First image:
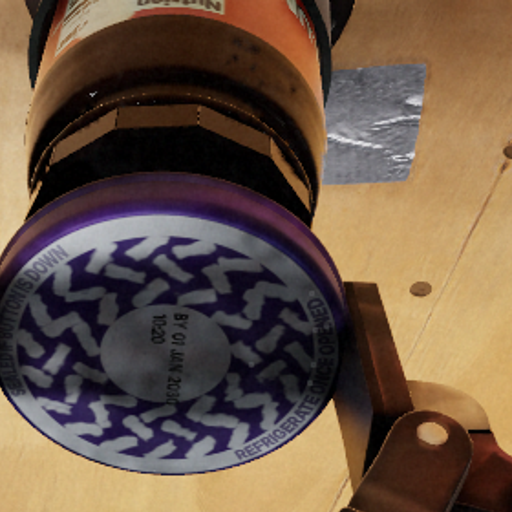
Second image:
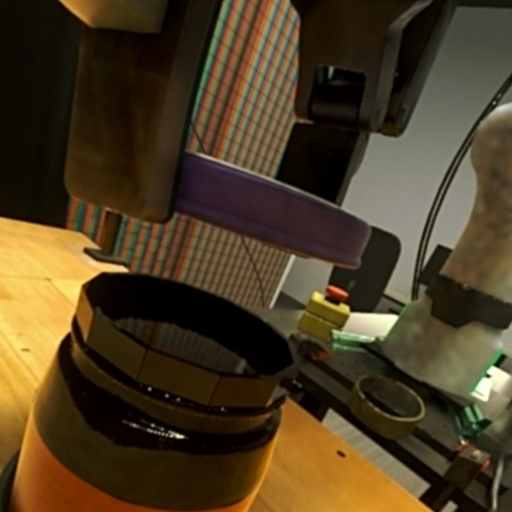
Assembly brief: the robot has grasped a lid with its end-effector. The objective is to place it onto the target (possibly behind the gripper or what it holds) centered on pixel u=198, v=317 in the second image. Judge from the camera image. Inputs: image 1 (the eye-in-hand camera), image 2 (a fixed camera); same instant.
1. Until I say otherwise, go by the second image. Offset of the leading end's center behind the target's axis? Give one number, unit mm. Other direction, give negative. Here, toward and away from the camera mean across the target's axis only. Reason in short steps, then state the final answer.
The second image: leading end at [228, 222], target at [198, 317]
The first image: leading end at [167, 324], target at [167, 247]
Let g be the gap along the axis, d the offset away from the second image's camera, and s the offset to the right in the second image
s ≈ -1.3 mm
In the second image it looks 24.8 mm out along the axis: 0.94 g + 0.33 d = 24.8
In the first image it looks 1.0 mm across the axis (right is positive): 0.8 d + 0.6 s = 1.0
Solving: g = 25.6 mm, d = 2.2 mm
Final answer: 2.2

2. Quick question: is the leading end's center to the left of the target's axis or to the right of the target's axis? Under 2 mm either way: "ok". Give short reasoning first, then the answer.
Leading end at [228, 222], target at [198, 317]
Gap along the axis ≈ 25.5 mm
Pushed straight on, it lands at [194, 312]
Its miss has a component of 4.8 px to the left
Scale that way ≈ 3.7 px/mm
Offset = 4.8 / 3.7 = 1.3 mm
Final answer: ok

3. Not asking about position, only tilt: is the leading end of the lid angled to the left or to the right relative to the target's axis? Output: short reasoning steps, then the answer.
Leading end at [228, 222]
10 mm back along its center line: [241, 180]
If it were straight, that would be at [243, 181]
The difference has a component of 2.5 px to the left
At about 4.19 px/mm, that's 2.5 / 4.19 = 0.6 mm
Its tail end leans asin(0.6 / 10) = 3° that way, so its leading end points to the right
Final answer: right

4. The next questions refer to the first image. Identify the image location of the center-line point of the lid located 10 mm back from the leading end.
[165, 360]

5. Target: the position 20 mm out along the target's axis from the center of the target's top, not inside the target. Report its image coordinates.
[163, 313]

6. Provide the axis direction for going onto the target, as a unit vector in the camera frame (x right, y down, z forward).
[0.04, -0.70, 0.71]

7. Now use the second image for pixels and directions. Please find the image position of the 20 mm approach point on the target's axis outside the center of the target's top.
[225, 246]

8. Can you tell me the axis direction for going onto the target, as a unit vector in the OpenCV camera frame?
[-0.36, 0.85, 0.38]

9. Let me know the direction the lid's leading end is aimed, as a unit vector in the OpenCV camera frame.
[-0.31, 0.89, 0.34]

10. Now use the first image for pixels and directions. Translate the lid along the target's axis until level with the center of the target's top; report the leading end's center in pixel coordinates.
[173, 239]
